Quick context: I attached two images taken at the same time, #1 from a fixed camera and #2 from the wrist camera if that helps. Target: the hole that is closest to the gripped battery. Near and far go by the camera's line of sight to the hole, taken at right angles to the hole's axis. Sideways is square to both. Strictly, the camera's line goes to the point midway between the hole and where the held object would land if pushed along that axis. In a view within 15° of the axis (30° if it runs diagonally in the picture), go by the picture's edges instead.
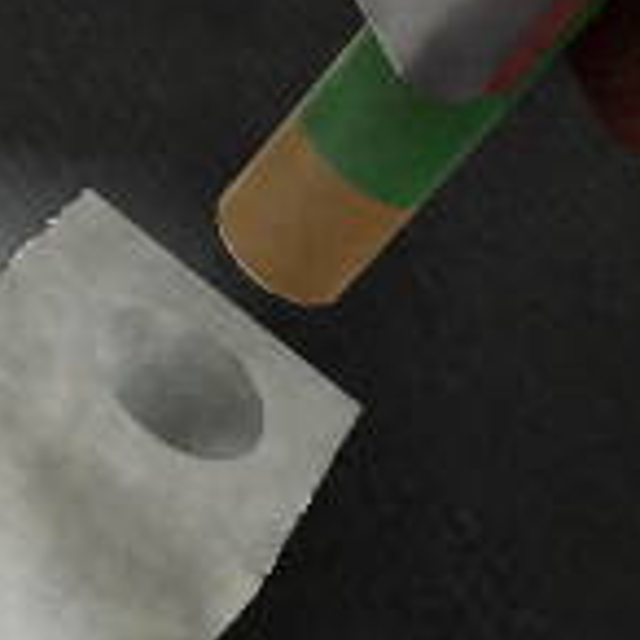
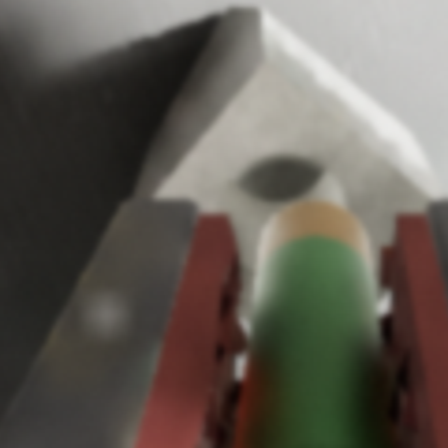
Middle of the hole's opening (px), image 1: (182, 381)
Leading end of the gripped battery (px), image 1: (266, 262)
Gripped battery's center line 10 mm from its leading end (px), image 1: (352, 162)
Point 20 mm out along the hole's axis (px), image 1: (331, 194)
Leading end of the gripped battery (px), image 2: (314, 245)
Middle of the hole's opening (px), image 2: (282, 216)
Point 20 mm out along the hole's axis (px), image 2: (288, 289)
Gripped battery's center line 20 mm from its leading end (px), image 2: (315, 338)
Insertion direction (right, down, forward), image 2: [-0.05, -0.33, 0.94]
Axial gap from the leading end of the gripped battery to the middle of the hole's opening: 14.6 mm
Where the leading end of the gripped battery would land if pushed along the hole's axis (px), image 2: (306, 197)
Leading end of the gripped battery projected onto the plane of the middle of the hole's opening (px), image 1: (158, 398)
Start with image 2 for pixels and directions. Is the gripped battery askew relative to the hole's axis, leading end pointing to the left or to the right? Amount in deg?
3° right
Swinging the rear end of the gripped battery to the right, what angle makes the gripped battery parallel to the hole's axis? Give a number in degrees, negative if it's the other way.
3
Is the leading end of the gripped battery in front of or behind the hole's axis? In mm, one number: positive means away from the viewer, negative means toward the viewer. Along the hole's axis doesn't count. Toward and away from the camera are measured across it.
-1.8
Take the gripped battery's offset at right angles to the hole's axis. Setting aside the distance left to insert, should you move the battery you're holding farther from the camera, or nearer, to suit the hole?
Farther
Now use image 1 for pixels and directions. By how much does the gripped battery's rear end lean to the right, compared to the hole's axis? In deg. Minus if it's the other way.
2
